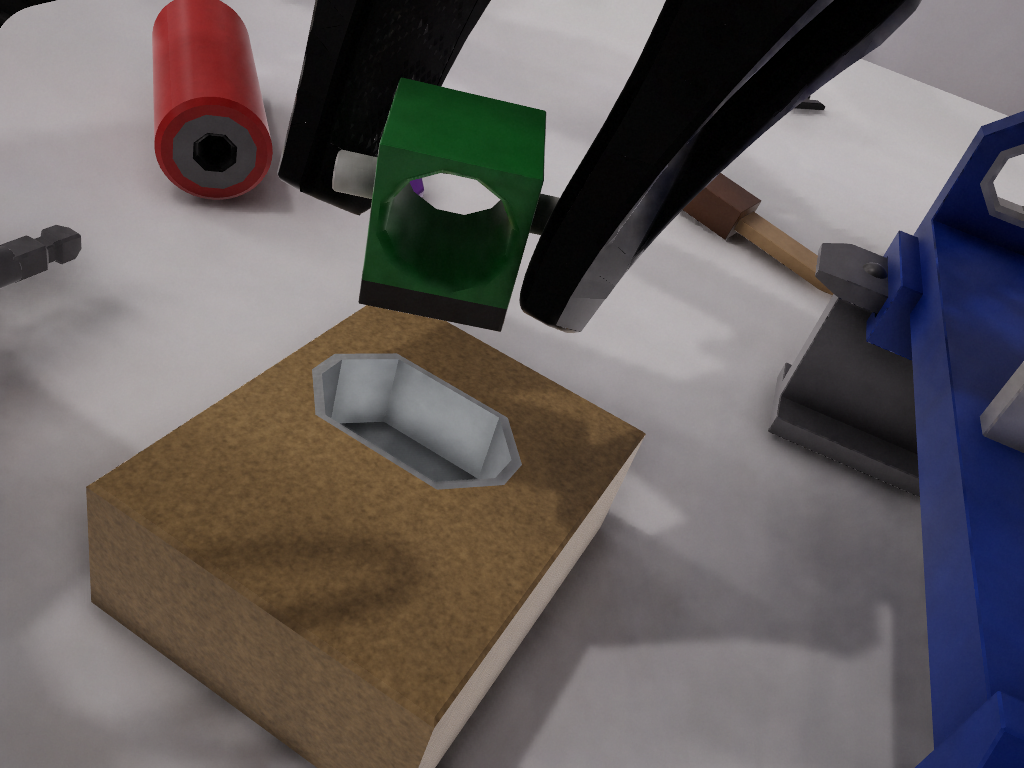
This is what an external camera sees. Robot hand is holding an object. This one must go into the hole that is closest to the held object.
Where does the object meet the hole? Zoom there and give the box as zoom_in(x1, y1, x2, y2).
zoom_in(120, 0, 750, 630)
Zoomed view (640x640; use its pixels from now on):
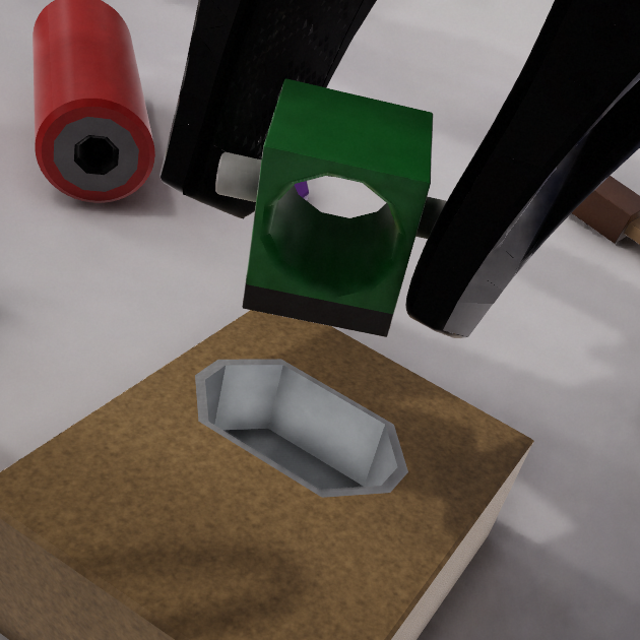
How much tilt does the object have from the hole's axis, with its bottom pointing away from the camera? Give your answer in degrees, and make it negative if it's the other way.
5
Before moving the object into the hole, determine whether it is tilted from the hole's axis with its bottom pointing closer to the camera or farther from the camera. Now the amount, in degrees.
5° farther
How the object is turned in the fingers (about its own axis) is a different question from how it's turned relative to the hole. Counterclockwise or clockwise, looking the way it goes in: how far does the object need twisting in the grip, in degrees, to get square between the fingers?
clockwise, 28 degrees
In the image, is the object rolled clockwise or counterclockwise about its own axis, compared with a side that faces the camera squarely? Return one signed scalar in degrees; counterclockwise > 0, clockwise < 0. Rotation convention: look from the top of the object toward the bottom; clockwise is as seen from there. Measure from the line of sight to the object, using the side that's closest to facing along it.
1
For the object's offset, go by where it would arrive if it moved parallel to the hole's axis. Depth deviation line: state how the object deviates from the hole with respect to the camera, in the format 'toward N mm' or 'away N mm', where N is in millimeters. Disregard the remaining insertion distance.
away 0.8 mm
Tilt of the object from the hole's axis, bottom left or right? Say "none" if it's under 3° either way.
none
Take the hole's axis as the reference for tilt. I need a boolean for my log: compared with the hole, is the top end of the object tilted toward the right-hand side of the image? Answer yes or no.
no
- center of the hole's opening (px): (300, 422)
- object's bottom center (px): (322, 284)
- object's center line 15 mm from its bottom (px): (338, 204)
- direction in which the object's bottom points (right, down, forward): [-0.22, 0.70, 0.68]
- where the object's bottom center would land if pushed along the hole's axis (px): (288, 416)
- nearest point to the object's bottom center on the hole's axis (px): (335, 290)
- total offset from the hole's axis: 2.4 mm
